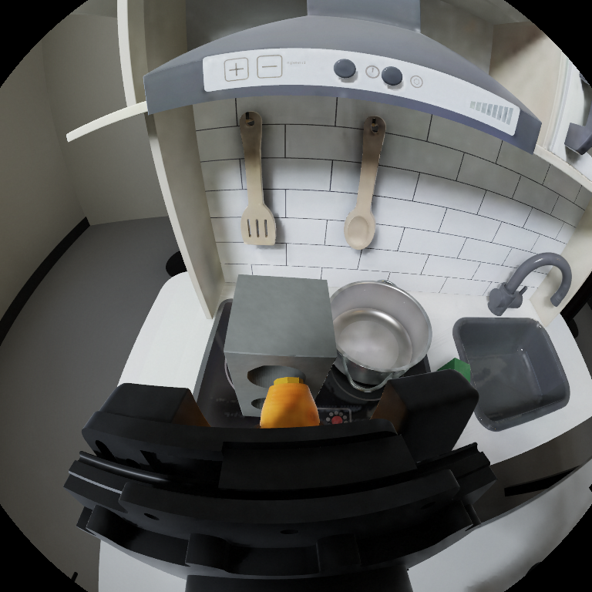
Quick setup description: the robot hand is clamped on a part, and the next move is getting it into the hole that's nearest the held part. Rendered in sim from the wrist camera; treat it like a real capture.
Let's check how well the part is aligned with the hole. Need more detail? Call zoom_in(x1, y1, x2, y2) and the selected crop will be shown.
zoom_in(190, 340, 340, 490)
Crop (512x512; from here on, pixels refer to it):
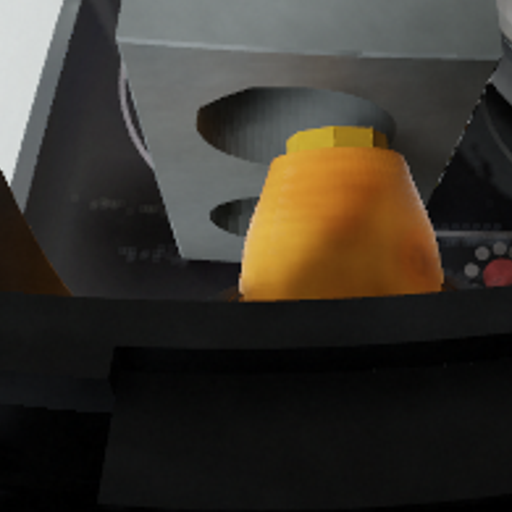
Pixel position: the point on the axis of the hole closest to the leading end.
(294, 138)
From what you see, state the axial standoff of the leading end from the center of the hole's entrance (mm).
2 mm
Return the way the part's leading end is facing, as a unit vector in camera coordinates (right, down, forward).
[-0.04, -0.83, 0.56]
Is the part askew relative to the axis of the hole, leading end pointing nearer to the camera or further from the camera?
nearer
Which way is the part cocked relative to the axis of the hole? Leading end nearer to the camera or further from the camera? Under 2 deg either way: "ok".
nearer
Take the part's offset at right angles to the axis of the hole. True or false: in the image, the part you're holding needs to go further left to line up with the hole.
True
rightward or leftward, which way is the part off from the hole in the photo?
rightward
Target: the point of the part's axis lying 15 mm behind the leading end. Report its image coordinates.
(339, 215)
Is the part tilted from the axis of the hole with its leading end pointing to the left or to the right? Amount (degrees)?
left, 1.7 deg
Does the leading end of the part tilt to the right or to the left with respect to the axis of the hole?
left
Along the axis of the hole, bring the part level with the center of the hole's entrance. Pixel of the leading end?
(336, 130)
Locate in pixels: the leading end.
(336, 138)
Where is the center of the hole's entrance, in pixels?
(295, 130)
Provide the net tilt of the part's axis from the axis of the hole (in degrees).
8.7 deg
